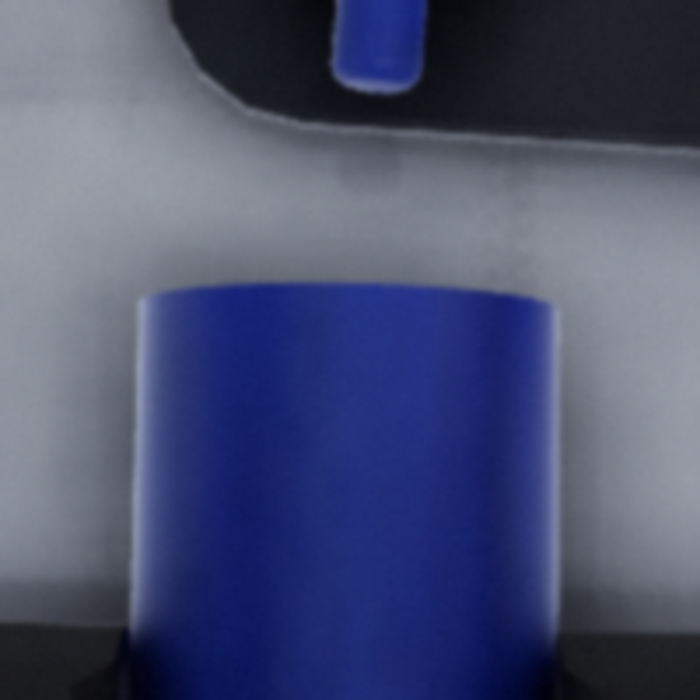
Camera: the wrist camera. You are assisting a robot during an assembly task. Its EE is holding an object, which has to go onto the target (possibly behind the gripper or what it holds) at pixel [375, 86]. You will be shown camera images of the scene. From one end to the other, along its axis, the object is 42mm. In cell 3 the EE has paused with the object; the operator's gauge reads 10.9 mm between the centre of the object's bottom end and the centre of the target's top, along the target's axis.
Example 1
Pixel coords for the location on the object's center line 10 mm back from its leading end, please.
x=345, y=542

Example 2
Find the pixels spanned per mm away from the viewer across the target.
4.2

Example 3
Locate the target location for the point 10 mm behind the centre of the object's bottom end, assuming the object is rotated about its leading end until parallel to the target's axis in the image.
x=332, y=542

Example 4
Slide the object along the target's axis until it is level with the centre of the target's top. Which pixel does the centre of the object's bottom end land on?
x=364, y=72

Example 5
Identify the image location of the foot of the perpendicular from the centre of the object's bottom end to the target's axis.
x=360, y=315

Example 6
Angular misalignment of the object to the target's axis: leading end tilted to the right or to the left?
left

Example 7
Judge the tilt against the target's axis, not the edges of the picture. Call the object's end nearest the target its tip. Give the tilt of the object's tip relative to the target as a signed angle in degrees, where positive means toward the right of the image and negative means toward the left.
-3°

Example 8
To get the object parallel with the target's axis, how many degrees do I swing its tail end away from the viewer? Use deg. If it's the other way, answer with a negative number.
+1

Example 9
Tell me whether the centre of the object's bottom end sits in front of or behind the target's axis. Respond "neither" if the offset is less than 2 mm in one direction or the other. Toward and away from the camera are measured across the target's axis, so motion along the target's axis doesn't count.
in front
